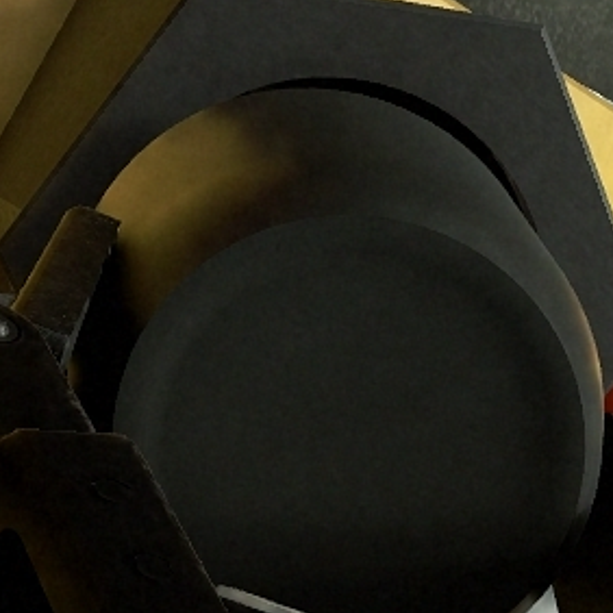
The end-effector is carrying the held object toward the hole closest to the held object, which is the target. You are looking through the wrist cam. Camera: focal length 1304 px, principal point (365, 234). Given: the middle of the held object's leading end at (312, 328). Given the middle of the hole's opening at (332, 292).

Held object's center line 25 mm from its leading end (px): (322, 360)
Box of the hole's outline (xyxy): [114, 78, 544, 493]
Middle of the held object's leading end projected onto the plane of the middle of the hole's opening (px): (311, 289)

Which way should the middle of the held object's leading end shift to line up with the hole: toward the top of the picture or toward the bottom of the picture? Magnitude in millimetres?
Down, 0.5 mm

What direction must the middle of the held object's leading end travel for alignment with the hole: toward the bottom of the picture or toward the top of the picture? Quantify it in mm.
Down, 0.5 mm

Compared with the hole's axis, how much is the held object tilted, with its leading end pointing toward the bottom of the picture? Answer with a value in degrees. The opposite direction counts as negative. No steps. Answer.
+4
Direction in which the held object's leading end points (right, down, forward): [-0.10, -0.12, 0.99]
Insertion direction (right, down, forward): [-0.05, -0.19, 0.98]

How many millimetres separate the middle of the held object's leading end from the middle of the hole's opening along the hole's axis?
Unclear from nearly end-on: probably 11 to 37 mm. A look from the side would help.
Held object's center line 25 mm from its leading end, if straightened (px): (313, 371)
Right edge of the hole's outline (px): (548, 289)
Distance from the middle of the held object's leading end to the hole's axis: 3.9 mm
